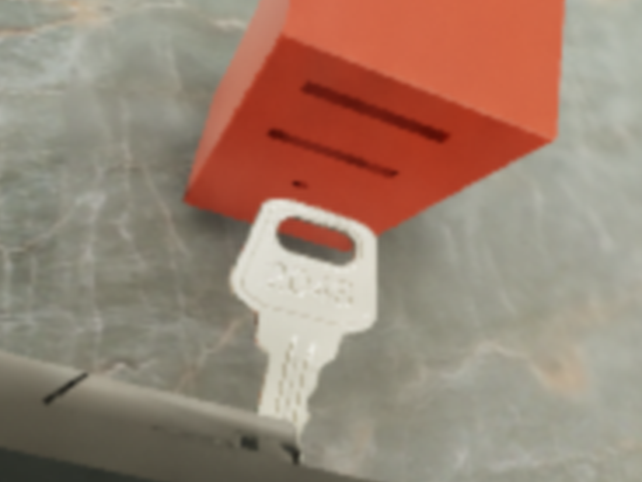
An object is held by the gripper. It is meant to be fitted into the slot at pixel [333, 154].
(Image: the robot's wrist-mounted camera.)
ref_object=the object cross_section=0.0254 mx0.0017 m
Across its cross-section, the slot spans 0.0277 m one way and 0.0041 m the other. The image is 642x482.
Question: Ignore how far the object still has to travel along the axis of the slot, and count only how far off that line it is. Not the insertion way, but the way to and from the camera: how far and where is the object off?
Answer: 13.4 mm too close to the camera
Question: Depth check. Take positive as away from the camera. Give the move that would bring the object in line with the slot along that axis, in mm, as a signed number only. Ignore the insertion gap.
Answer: +13.4
